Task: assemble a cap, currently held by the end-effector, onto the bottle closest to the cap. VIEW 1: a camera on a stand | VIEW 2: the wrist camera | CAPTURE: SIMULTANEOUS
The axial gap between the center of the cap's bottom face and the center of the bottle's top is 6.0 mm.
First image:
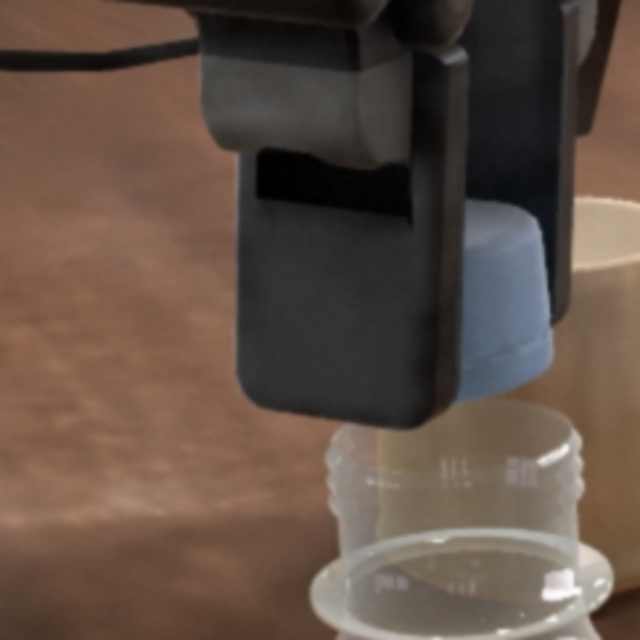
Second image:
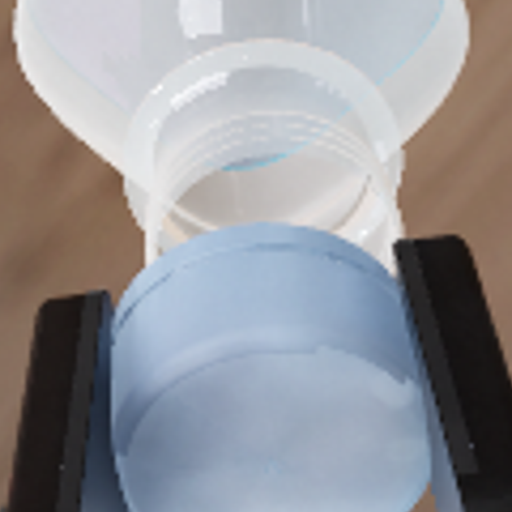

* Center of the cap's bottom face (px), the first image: (408, 372)
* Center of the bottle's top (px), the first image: (453, 438)
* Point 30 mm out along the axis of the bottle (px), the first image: (435, 158)
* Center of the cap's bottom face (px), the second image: (261, 341)
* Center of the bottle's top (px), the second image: (275, 253)
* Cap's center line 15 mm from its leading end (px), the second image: (273, 458)
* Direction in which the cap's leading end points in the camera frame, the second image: [-0.03, -0.44, 0.90]
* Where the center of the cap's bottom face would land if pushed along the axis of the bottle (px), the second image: (256, 302)
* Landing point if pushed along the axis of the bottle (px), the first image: (411, 426)
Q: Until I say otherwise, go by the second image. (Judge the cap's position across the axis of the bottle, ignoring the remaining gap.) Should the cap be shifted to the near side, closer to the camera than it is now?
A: Yes
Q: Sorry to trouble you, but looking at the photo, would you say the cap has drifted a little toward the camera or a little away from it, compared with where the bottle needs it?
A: away
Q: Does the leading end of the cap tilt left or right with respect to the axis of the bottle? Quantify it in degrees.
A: Right, 1 degree
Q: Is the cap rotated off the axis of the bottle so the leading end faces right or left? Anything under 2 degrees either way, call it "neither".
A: neither
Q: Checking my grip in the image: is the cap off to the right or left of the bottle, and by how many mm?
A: Left, 2.7 mm
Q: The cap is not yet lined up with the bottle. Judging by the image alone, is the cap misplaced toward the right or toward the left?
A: Toward the left
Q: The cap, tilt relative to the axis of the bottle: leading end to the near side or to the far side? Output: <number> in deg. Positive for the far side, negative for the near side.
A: -2
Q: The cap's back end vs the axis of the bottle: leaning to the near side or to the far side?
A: Far side
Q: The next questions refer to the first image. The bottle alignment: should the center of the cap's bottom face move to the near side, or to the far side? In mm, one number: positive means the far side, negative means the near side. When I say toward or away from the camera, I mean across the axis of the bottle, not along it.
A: -5.1
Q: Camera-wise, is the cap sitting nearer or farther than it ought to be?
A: farther
